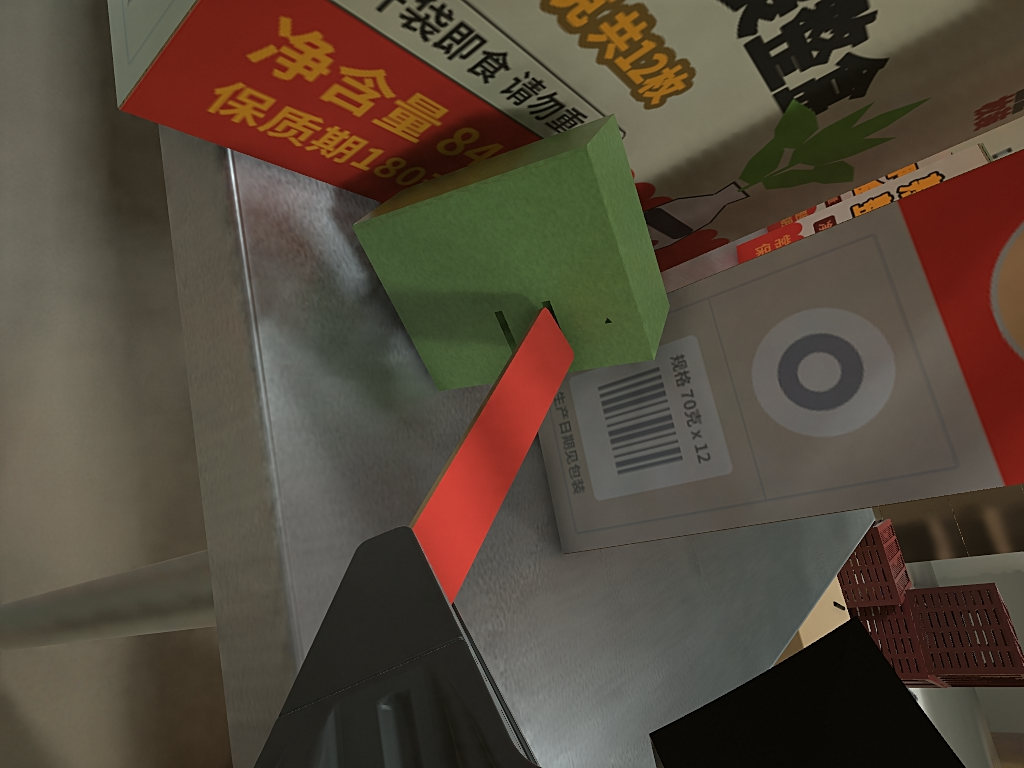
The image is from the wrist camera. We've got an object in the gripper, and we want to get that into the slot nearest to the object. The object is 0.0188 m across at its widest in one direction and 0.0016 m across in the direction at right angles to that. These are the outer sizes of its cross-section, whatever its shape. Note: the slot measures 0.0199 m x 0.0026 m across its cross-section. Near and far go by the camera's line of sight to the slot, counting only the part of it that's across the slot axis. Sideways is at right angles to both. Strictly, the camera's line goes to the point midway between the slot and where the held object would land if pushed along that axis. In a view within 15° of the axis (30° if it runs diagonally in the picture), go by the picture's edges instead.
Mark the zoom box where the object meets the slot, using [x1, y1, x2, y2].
[380, 180, 660, 460]
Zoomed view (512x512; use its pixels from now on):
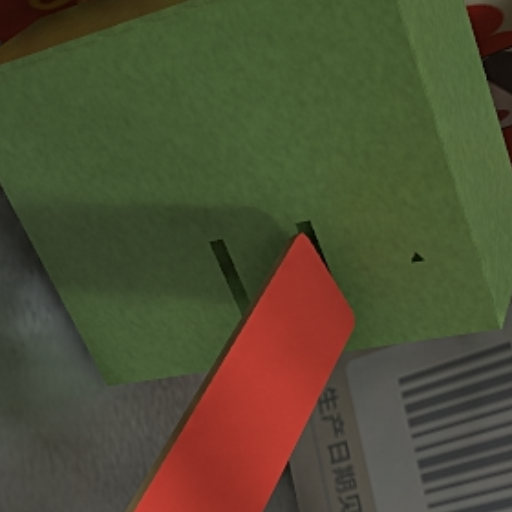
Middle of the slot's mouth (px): (323, 275)
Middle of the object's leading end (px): (326, 276)
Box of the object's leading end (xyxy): [294, 228, 357, 320]
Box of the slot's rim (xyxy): [295, 220, 350, 327]
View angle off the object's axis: 45°
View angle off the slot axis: 35°
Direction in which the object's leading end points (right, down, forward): [0.39, -0.68, 0.63]
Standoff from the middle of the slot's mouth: 4 mm
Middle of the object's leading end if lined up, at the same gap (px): (316, 288)
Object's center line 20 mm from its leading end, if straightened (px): (288, 346)
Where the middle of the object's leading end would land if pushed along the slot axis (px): (333, 263)
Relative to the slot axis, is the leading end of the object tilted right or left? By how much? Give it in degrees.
0°
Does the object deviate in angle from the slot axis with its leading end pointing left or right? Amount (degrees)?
0°
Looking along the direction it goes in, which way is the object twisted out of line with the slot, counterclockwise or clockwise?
It's twisted 6° counterclockwise out of line.
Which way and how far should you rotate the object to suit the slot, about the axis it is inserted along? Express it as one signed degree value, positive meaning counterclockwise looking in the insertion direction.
-6°
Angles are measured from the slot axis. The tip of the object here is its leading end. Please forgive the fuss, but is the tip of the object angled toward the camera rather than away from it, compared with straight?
Yes
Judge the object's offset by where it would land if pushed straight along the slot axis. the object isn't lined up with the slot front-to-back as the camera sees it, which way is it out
forward, toward the camera
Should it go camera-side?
No.
